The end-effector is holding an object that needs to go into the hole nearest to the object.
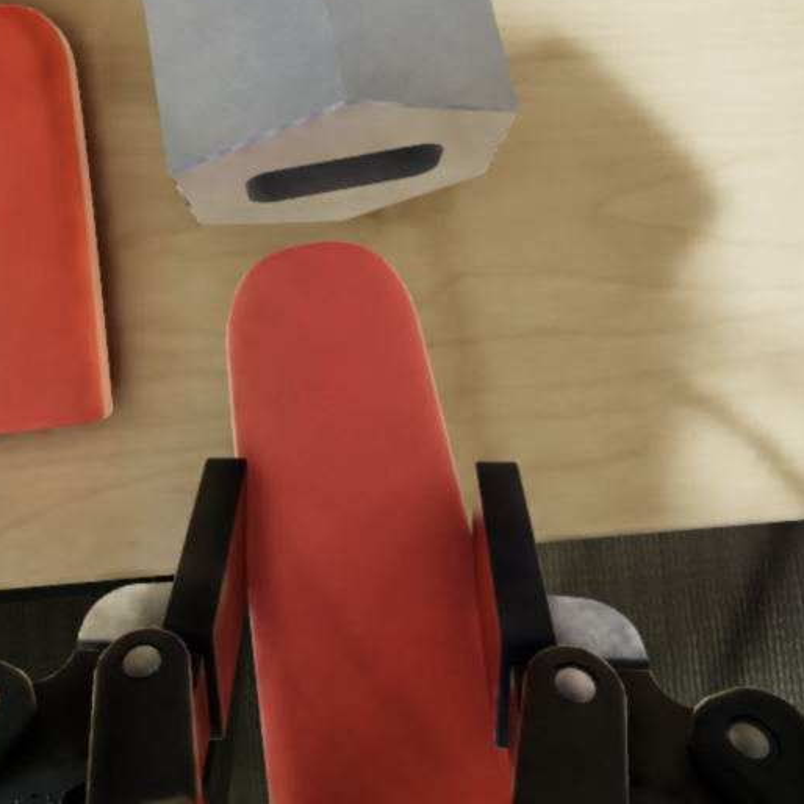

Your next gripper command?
Roll the object 8 degrees counterclockwise, as seen from its rear end. Move the object 10 mm right. Then push it straight in.

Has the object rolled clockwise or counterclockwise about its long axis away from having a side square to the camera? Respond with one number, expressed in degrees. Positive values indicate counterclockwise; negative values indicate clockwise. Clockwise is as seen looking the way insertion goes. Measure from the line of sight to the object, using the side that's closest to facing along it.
-9

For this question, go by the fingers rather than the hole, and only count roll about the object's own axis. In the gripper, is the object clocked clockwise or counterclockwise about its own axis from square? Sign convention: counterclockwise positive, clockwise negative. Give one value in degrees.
-11

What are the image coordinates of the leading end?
(307, 249)

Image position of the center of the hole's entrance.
(344, 174)

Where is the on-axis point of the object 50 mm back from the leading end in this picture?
(351, 517)

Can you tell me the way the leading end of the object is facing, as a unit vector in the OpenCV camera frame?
[-0.16, -0.95, 0.25]

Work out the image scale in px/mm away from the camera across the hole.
1.5

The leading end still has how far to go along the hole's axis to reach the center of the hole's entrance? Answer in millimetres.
13 mm

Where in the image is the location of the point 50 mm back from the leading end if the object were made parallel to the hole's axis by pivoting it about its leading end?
(357, 516)

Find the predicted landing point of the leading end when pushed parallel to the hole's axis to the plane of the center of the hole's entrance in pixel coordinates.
(295, 185)
